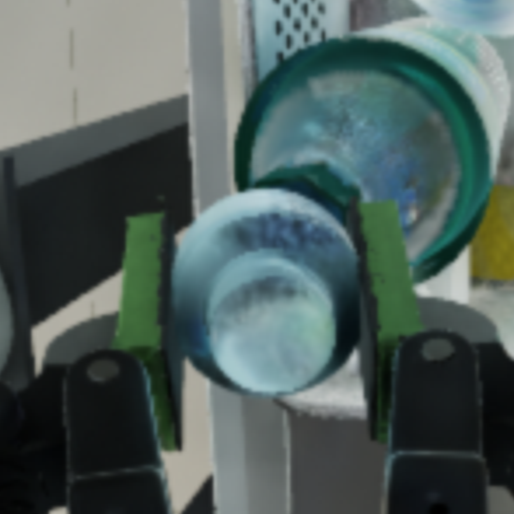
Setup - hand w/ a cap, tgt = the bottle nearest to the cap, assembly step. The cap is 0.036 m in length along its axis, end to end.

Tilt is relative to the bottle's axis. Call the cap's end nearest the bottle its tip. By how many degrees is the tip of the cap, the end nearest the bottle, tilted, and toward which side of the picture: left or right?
20° to the left

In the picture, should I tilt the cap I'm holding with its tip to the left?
No

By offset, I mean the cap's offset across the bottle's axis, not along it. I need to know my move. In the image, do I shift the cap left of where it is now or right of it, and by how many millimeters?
Left of it, 3.4 mm

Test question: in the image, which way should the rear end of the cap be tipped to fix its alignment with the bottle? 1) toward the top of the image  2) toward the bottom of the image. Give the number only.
2

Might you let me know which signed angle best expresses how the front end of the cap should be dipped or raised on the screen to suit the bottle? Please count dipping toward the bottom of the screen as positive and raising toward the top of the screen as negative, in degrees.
-5°
